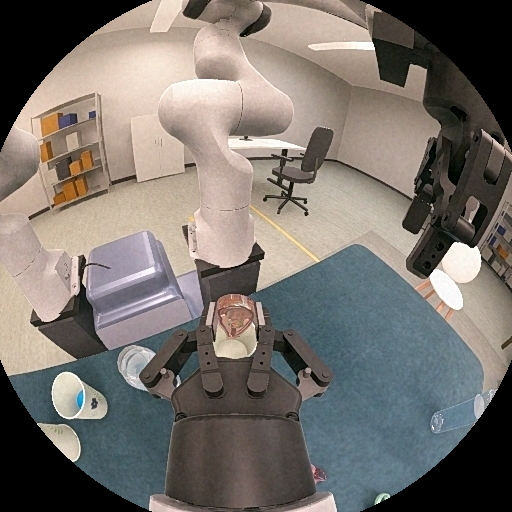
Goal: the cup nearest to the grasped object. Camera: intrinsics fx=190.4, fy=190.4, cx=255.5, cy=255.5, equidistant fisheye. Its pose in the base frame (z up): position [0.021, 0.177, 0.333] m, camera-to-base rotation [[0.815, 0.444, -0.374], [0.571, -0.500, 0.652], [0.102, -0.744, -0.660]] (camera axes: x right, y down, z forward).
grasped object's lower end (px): (230, 335)
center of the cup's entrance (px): (231, 336)
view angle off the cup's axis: 24°
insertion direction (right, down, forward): [-0.10, 0.74, 0.66]

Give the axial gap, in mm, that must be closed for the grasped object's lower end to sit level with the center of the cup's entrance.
Hard to tell at this size: probably 10 to 38 mm. A closer look would settle it.
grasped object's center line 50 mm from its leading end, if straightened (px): (230, 317)
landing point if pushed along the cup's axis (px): (230, 339)

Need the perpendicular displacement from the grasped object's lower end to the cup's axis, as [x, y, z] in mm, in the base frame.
[-2.6, 4.7, 0.0]

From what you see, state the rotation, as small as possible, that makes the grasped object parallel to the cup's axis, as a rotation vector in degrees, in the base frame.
[2, -3, 0]

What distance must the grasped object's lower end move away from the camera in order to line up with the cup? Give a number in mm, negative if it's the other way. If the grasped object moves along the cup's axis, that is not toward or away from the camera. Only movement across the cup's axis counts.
+5.3

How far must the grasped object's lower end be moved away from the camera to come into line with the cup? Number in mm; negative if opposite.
+5.3

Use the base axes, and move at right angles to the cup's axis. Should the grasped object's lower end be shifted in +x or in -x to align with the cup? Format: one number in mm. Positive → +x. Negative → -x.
-2.6

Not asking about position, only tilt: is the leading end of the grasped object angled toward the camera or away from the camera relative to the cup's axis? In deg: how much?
away, 1°

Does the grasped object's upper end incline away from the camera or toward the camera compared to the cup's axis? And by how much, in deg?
toward, 1°

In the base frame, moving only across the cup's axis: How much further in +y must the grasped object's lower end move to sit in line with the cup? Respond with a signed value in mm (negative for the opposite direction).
+4.7

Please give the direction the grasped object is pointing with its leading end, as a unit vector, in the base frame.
[-0.05, -0.03, -1.00]

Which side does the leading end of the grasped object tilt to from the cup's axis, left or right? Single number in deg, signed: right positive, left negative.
-3

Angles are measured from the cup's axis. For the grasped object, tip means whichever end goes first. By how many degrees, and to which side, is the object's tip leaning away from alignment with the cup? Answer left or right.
3 degrees, left
